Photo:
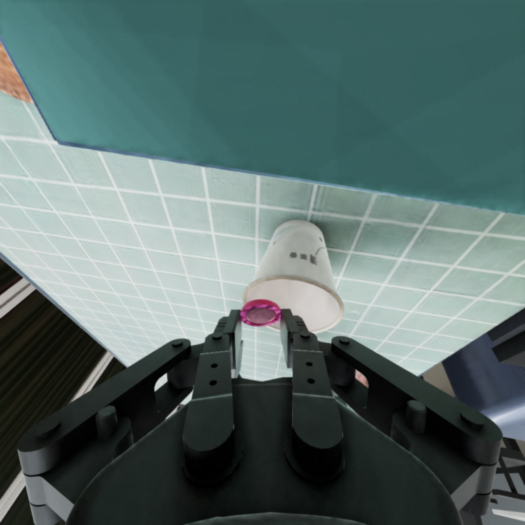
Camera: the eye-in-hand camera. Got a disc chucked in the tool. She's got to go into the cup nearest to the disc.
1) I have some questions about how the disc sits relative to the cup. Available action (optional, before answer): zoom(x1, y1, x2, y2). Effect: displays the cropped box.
zoom(120, 160, 400, 440)
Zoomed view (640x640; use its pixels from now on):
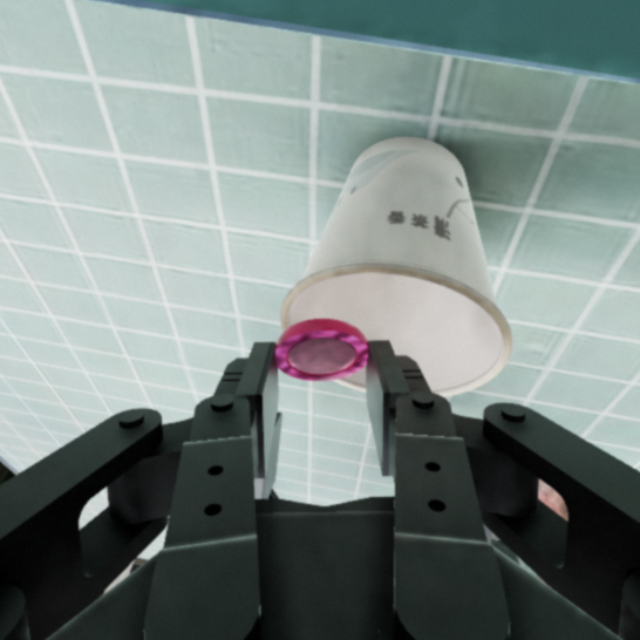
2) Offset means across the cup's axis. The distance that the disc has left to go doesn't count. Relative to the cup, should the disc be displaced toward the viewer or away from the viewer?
Away from the viewer
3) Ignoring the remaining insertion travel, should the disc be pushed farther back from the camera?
Yes.
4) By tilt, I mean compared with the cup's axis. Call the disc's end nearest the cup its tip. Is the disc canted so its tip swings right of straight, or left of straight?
Left
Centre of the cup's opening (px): (391, 342)
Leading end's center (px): (321, 341)
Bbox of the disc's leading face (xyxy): [277, 314, 365, 364]
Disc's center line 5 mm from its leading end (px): (322, 355)
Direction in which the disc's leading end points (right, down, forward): [-0.02, -0.70, 0.71]
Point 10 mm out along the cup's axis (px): (388, 369)
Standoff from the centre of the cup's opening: 5.5 mm
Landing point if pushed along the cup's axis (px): (324, 326)
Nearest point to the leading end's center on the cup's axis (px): (390, 356)
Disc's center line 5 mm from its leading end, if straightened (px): (318, 354)
